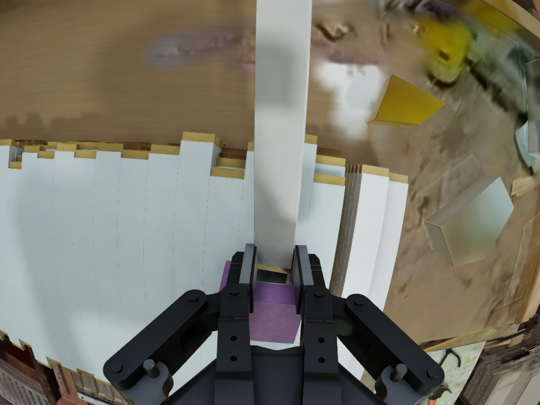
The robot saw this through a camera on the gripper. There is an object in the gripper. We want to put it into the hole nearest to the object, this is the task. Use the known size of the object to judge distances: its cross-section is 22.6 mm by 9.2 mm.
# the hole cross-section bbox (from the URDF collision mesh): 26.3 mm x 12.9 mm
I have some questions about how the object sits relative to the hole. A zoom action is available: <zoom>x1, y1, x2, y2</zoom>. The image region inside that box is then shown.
<zoom>170, 150, 320, 300</zoom>
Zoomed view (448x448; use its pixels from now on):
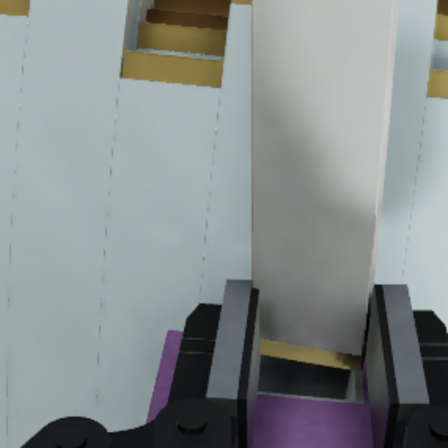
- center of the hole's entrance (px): (294, 374)
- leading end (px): (310, 355)
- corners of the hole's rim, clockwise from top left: (235, 348), (353, 360), (356, 400), (230, 388)
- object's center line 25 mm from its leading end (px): (315, 261)
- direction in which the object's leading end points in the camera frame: [-0.03, 0.87, 0.50]
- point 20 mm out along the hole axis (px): (305, 301)
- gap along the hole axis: 6 mm
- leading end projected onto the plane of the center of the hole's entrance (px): (306, 376)
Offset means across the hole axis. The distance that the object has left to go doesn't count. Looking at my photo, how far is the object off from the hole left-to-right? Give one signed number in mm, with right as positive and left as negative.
+3 mm
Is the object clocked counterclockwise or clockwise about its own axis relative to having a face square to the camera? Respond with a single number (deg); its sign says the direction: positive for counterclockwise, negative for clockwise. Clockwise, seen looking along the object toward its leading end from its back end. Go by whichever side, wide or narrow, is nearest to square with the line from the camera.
-10.3
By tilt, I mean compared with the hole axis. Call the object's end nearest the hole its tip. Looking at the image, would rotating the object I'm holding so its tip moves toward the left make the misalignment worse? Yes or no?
No
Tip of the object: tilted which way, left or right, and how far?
4.9° to the right
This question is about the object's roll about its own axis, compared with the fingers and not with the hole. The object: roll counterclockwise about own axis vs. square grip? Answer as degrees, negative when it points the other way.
-11.9
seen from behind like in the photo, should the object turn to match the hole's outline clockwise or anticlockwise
anticlockwise
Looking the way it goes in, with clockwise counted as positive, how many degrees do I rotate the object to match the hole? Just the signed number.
-11.5
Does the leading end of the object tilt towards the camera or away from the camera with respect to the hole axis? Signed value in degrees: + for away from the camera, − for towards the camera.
+3.5
